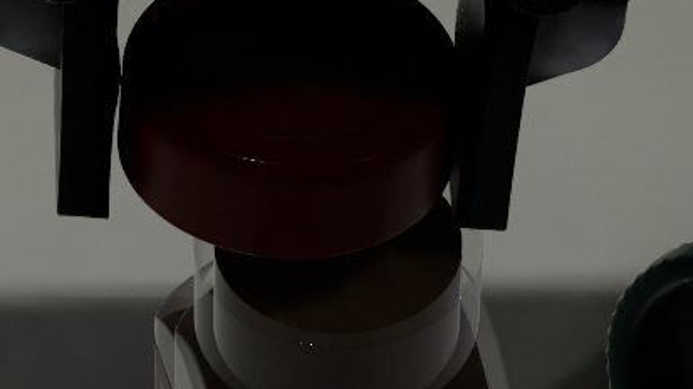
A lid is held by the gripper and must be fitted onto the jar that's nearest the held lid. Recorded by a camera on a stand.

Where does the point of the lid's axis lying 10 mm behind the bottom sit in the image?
(290,89)
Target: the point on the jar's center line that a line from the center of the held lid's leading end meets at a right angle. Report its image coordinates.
(339,185)
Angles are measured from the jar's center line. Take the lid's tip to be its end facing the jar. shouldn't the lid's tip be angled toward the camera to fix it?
no
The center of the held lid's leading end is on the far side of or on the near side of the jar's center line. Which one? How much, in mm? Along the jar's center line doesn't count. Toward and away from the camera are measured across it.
6.9 mm to the far side
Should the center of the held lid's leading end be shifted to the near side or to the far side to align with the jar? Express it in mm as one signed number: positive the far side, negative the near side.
-6.9
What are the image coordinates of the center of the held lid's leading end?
(285,146)
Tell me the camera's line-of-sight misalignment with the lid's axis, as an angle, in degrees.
48
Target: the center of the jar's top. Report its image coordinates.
(338,240)
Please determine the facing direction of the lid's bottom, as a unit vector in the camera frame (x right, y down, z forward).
[-0.03, 0.73, 0.68]
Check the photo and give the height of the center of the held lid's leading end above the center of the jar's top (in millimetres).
10.7
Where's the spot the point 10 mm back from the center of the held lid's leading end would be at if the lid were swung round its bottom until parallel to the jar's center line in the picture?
(286,92)
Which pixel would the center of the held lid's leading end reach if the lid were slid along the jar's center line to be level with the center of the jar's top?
(285,202)
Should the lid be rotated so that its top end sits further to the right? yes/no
no
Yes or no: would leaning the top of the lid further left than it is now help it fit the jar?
yes
